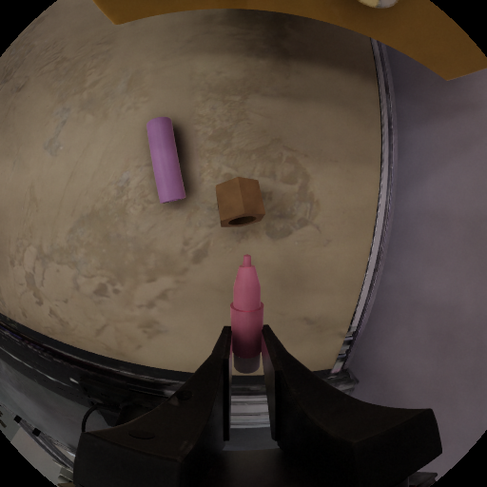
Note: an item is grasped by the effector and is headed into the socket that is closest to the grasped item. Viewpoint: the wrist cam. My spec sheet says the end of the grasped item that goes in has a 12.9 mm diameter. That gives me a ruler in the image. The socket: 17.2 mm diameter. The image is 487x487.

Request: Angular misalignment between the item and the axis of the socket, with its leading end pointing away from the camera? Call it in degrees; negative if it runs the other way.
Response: -15.2

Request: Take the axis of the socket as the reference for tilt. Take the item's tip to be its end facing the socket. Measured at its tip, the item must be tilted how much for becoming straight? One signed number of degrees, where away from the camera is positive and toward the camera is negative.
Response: +15.2°

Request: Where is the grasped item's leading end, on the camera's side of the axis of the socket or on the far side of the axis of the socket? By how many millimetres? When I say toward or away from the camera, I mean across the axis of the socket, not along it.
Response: Can't tell exactly from this view: somewhere between 9.0 mm to the camera's side and 1.0 mm to the far side. I'd look again from closer, or from another side.

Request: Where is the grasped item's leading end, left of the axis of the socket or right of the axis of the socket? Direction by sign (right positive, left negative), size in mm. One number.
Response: -0.8

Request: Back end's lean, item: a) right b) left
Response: b

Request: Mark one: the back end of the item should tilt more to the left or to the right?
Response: right
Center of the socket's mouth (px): (242, 220)
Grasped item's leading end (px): (247, 254)
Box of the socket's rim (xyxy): [228, 216, 256, 225]
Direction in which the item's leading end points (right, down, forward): [0.00, -0.99, -0.12]
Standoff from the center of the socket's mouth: 20.6 mm
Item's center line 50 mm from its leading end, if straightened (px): (262, 339)
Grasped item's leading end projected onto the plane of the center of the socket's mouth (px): (240, 219)
